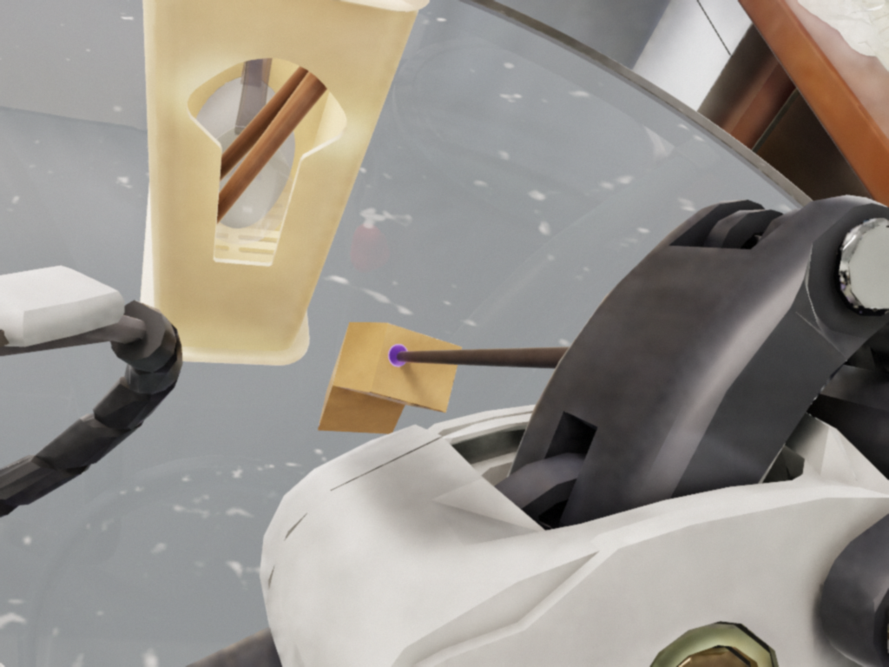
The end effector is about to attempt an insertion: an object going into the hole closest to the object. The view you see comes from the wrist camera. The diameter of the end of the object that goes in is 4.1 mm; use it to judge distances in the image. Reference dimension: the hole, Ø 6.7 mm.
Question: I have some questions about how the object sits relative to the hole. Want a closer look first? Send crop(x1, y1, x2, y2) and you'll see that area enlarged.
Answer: crop(360, 310, 460, 410)
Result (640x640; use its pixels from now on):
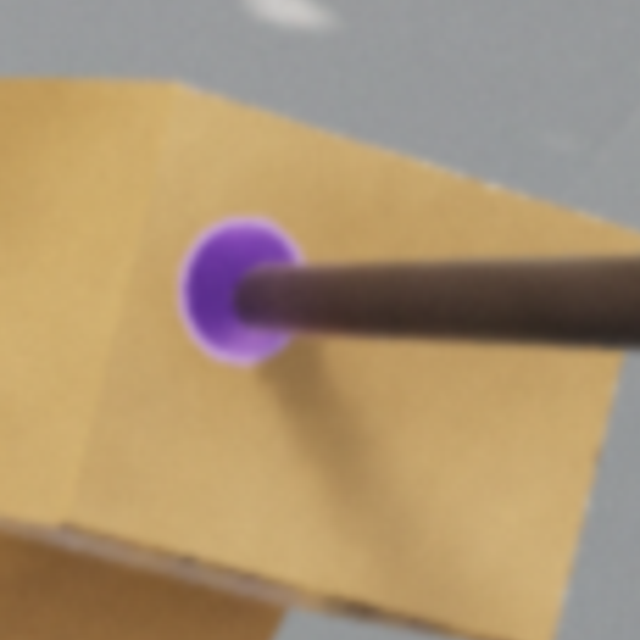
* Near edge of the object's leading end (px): (224, 296)

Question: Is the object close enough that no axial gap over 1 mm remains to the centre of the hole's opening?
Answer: Yes

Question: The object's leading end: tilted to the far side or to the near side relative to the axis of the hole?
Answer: Near side

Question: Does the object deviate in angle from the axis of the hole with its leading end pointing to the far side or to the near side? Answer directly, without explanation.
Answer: Near side
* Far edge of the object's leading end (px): (284, 302)
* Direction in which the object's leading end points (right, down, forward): [-0.58, 0.02, 0.82]
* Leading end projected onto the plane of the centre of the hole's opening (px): (253, 299)

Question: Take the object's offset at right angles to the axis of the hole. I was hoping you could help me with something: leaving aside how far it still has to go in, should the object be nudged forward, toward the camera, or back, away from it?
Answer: forward

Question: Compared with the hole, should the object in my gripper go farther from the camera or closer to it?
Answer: It should go closer to the camera.
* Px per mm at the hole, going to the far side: 17.2
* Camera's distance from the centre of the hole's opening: 27.1 cm
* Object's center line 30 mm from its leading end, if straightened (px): (562, 329)
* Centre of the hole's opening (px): (243, 290)

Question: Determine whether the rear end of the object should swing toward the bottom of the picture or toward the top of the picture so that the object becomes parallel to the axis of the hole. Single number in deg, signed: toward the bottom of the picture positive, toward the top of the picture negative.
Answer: +3

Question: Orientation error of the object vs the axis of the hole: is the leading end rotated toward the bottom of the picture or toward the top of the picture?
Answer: Down
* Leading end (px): (254, 299)
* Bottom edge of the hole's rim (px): (237, 355)
